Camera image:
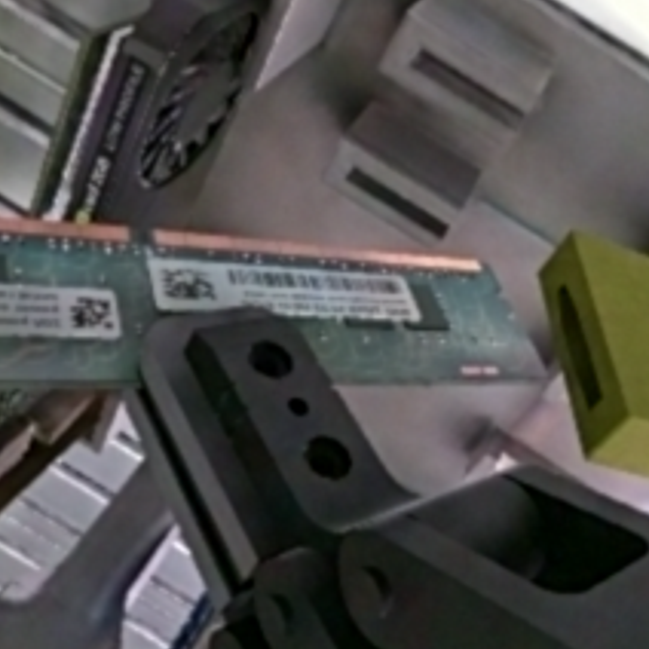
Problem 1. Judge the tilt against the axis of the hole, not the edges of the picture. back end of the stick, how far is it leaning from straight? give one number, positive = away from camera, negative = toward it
-13.3°
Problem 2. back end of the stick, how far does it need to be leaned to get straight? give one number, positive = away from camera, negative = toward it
+13.3°
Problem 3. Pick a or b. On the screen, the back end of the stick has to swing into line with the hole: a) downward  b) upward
b
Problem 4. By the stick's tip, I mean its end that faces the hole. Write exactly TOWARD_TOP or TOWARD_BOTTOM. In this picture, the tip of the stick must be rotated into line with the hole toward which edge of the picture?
TOWARD_BOTTOM
